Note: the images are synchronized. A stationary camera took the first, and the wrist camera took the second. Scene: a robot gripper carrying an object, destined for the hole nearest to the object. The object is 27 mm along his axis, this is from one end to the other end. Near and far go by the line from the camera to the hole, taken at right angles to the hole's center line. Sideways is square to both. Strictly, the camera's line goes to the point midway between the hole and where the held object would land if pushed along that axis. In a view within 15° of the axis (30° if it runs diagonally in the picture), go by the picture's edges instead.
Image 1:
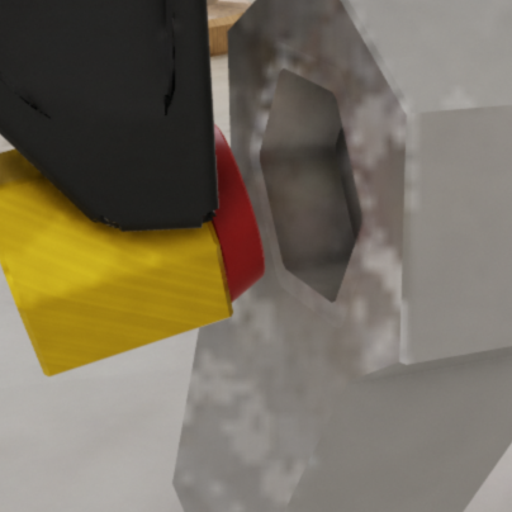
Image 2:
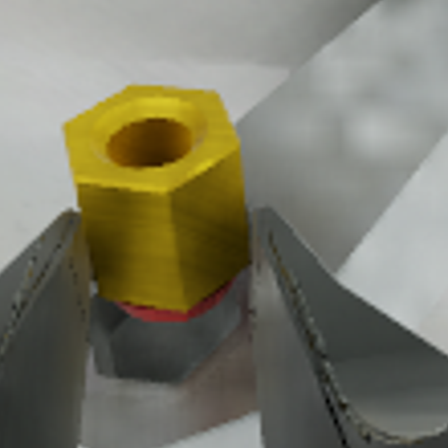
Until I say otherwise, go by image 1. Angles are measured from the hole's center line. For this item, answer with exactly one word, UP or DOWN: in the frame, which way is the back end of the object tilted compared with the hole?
DOWN

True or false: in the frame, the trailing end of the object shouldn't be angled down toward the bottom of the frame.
True

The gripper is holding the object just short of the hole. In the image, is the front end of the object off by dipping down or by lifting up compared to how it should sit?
up

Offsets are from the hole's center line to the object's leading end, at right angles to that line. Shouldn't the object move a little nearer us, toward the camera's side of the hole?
Yes

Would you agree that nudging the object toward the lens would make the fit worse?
No

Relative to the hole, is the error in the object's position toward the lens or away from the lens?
Away from the lens

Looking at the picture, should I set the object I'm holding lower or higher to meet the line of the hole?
higher

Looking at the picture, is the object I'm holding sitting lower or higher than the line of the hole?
lower

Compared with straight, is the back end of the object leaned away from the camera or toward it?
Away from the camera

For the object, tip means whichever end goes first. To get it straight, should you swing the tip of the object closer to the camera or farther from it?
farther

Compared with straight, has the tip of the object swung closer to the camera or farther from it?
closer
